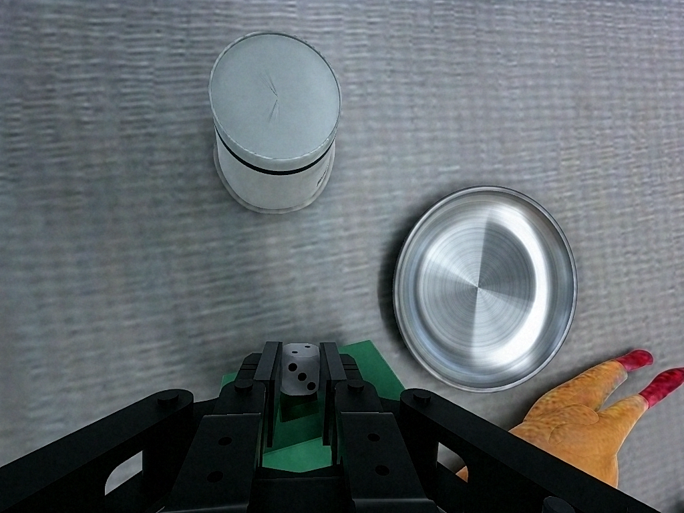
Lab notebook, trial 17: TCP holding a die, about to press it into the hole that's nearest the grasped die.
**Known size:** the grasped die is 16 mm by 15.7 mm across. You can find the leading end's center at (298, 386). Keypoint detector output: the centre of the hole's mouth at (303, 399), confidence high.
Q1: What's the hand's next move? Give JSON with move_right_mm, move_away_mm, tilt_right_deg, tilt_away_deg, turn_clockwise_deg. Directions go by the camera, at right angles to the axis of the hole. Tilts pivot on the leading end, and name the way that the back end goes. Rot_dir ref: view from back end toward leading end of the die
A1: {"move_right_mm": 1.0, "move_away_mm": 3.9, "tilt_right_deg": -14, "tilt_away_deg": -6, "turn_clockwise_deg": 0}
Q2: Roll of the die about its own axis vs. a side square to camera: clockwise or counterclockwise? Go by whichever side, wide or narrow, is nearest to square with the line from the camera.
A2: counterclockwise
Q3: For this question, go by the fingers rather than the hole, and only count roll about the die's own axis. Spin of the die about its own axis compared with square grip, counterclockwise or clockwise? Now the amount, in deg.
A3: 6.8° counterclockwise
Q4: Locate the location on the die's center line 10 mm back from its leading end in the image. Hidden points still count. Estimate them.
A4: (300, 363)
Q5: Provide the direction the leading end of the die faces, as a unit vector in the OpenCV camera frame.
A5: [-0.09, 0.99, 0.09]
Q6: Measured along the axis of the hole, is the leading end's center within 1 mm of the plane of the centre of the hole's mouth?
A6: no
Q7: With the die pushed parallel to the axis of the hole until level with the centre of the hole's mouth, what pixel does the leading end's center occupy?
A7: (302, 406)
